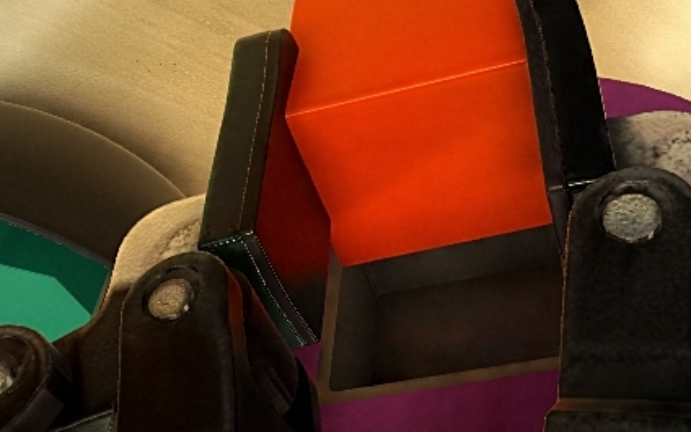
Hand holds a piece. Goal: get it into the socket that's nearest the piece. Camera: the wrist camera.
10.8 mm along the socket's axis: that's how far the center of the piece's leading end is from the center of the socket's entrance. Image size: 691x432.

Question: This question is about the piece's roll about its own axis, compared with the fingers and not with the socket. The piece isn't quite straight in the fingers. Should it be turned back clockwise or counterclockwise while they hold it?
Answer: It should be turned back clockwise, 3 degrees.

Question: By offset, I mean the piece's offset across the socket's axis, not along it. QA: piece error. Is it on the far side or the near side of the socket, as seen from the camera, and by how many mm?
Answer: Far side, 10.6 mm

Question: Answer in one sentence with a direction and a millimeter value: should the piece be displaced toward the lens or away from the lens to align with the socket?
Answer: It should be displaced 10.6 mm toward the lens.

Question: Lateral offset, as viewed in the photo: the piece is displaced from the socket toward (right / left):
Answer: Right

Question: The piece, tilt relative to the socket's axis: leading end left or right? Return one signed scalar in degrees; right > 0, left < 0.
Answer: -1

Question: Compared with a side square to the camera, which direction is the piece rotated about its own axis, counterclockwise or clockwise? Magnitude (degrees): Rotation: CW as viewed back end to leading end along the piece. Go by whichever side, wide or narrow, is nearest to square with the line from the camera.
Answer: clockwise, 8 degrees

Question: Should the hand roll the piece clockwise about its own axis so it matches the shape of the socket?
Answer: yes
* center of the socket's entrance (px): (446, 283)
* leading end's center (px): (447, 176)
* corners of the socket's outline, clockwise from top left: (346, 228), (551, 188), (573, 354), (327, 392)
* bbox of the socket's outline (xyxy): [327, 188, 573, 392]
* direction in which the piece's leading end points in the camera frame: [0.28, 0.75, 0.60]
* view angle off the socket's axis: 46 degrees
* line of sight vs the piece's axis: 52 degrees
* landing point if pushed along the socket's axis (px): (464, 226)
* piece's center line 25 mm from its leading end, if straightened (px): (399, 39)
